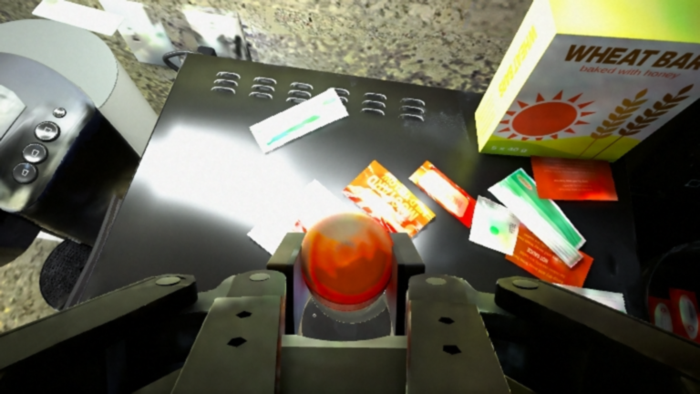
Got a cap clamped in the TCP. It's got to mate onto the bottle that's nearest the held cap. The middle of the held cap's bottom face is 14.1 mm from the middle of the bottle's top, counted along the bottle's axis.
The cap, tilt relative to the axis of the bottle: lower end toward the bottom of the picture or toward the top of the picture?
Up
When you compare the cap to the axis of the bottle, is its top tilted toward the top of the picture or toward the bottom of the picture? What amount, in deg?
3° down
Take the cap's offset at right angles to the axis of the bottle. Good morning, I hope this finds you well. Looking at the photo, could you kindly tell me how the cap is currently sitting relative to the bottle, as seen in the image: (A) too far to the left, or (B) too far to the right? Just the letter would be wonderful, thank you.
A
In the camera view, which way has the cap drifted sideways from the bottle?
To the left
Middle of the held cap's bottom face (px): (347, 265)
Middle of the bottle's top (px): (352, 276)
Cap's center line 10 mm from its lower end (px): (347, 259)
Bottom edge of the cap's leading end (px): (346, 311)
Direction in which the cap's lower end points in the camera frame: [-0.02, 0.36, 0.93]
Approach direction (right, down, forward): [-0.02, 0.41, 0.91]
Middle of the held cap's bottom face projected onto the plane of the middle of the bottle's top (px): (346, 275)
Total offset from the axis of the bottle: 2.0 mm
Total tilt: 3°
